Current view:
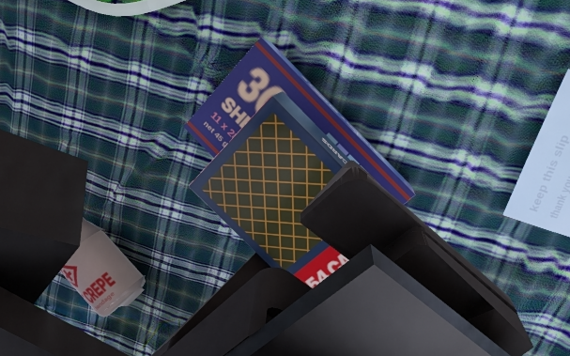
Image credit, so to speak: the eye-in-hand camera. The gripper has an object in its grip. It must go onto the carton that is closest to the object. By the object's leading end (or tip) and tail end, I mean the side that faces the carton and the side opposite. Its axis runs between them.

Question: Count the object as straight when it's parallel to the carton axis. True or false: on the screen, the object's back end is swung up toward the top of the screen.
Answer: False
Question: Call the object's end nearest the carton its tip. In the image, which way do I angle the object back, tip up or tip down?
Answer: Tip down
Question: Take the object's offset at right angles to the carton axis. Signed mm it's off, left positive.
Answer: -12 mm
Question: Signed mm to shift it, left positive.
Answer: 12 mm
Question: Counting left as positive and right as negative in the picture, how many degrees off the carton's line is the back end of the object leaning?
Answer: 3°
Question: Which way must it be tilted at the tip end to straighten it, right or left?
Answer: left
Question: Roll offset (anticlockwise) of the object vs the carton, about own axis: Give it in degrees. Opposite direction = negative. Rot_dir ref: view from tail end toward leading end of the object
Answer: -1
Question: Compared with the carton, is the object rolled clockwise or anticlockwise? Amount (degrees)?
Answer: 1° clockwise
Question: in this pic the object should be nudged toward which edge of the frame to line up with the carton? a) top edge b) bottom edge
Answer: a
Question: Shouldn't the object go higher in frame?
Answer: Yes
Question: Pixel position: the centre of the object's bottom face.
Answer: [308, 202]
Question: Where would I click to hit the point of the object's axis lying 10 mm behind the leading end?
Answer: [303, 210]
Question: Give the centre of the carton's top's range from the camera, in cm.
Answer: 22.4 cm
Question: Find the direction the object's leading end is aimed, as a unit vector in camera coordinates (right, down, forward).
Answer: [0.24, -0.33, 0.91]
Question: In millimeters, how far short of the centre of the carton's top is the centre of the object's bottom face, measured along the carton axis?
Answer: Unclear from nearly end-on: roughly 12 to 35 mm. A look from the side would settle it.
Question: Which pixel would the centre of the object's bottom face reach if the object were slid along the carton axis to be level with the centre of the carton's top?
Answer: [316, 188]
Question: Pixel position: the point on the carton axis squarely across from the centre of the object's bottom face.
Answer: [283, 169]
